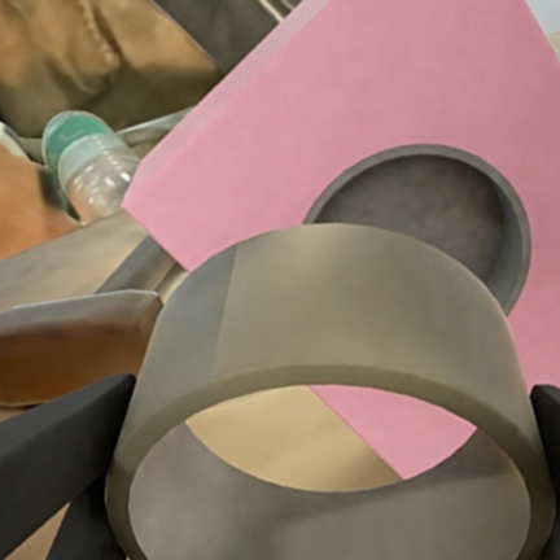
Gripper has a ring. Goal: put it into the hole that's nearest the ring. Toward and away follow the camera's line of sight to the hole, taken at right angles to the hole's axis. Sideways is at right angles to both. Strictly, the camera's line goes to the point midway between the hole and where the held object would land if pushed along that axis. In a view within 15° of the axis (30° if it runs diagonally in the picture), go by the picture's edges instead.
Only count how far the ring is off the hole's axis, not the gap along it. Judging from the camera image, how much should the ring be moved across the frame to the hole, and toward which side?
22.1 mm toward the right
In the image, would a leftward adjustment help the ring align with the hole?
No
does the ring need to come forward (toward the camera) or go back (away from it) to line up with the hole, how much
back, 24.2 mm
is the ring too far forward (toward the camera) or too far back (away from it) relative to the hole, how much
too far forward, 24.2 mm
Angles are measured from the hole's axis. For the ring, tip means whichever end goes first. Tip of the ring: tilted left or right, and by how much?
Right by 9.4°
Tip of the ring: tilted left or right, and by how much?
Right by 9.4°
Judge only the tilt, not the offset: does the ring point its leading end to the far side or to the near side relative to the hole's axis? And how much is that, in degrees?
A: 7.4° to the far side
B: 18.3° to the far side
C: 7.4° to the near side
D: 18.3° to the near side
C
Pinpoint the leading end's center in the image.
(330, 385)
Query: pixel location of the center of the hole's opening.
(412, 268)
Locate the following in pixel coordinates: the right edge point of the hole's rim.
(520, 227)
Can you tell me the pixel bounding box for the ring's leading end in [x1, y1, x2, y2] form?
[149, 222, 516, 500]
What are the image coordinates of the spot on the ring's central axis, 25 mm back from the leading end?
(328, 513)
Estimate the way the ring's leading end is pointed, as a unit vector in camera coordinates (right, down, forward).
[0.04, -0.69, 0.72]
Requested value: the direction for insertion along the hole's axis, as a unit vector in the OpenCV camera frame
[-0.07, -0.56, 0.83]
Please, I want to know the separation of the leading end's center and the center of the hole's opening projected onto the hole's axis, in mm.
80.2 mm
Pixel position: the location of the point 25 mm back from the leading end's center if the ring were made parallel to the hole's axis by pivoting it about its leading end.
(350, 488)
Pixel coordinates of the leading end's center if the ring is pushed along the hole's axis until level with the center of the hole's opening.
(299, 215)
